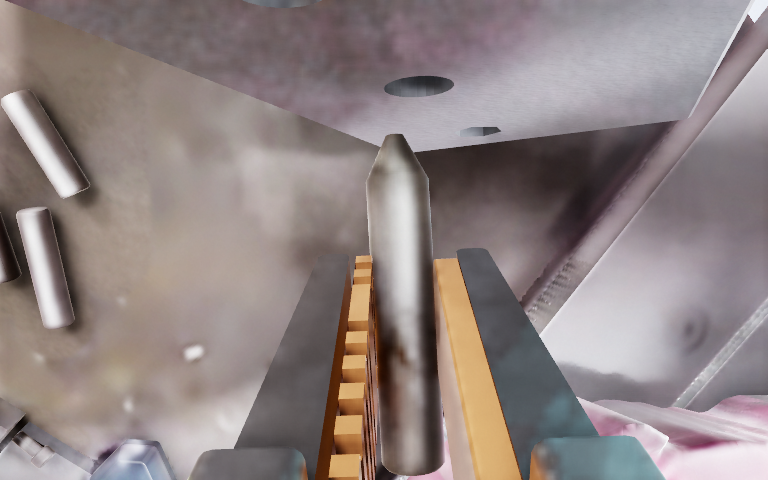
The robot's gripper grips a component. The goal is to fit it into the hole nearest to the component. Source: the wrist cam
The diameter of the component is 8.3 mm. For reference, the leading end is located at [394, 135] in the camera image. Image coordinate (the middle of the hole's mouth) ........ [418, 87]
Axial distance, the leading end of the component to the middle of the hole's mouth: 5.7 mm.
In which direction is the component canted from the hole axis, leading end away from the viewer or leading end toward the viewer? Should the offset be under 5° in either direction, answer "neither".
neither
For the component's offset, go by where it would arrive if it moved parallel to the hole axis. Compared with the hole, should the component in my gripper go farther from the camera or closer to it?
It should go closer to the camera.
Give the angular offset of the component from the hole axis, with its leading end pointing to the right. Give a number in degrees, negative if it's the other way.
-0.8
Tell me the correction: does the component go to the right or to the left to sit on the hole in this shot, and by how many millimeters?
To the right, 4 millimeters
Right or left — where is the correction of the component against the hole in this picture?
Right
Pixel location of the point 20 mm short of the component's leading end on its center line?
[403, 284]
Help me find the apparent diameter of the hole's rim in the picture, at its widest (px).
71
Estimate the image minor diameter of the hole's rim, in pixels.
21
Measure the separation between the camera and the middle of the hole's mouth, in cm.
7.4 cm
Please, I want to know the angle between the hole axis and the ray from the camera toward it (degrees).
73.3
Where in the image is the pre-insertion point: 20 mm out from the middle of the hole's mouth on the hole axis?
[425, 240]
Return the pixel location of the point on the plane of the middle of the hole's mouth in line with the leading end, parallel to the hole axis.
[392, 93]
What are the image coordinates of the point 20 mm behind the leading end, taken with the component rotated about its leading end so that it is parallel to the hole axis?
[401, 284]
